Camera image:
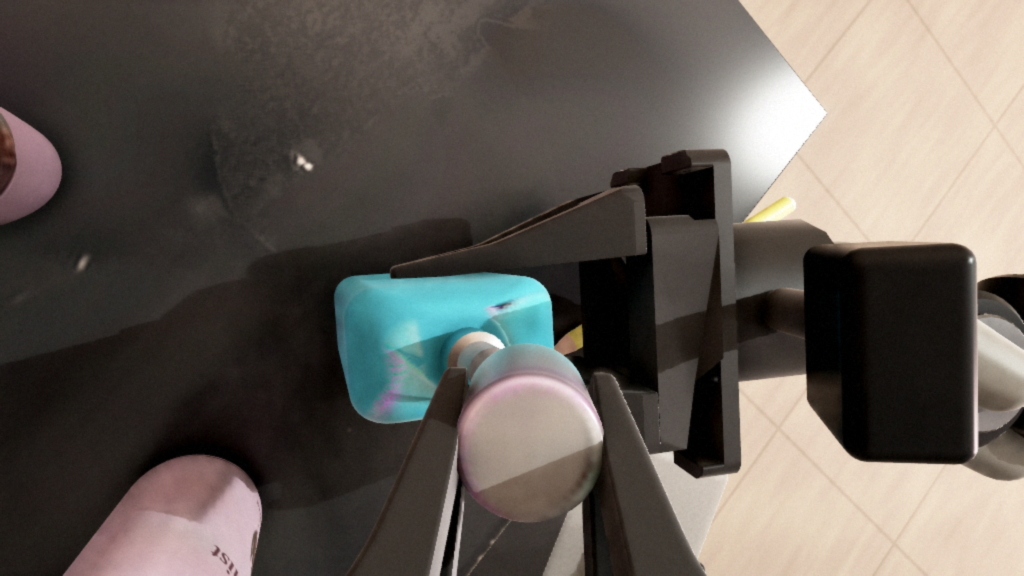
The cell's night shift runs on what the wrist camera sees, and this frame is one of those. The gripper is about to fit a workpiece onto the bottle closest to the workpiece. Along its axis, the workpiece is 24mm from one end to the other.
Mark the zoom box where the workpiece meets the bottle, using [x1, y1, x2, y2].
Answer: [420, 280, 680, 540]
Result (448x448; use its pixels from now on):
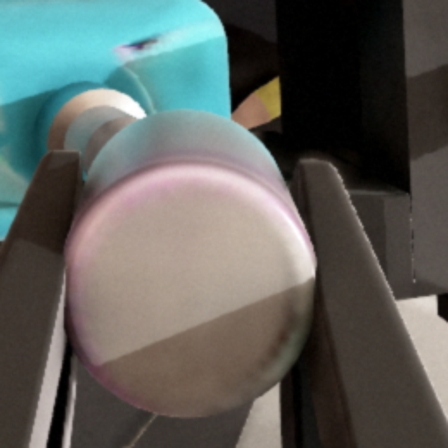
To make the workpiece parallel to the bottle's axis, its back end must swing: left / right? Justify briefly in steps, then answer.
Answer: Leading end at (184, 211)
20 mm back along its center line: (187, 277)
If it were straight, that would be at (262, 266)
The difference has a component of 70.5 px left
At about 11.22 px/mm, that's 70.5 / 11.22 = 6.3 mm
Its back end leans asin(6.3 / 20) = 18° that way, so its leading end points right
=> right
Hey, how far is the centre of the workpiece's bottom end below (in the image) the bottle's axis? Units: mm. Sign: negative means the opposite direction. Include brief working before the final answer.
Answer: Leading end at (184, 211), bottle at (124, 158)
Gap along the axis ≈ 19.3 mm
Pushed straight on, it lands at (131, 174)
Its miss has a component of 15.8 px down in the image
Scale that way ≈ 8.33 px/mm
Offset = 15.8 / 8.33 = 1.9 mm
=> 1.9
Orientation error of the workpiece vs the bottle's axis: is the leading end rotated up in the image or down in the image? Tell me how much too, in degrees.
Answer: up, 2 degrees
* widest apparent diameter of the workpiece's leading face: 208 px
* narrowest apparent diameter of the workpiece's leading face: 202 px
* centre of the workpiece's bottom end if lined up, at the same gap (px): (176, 193)
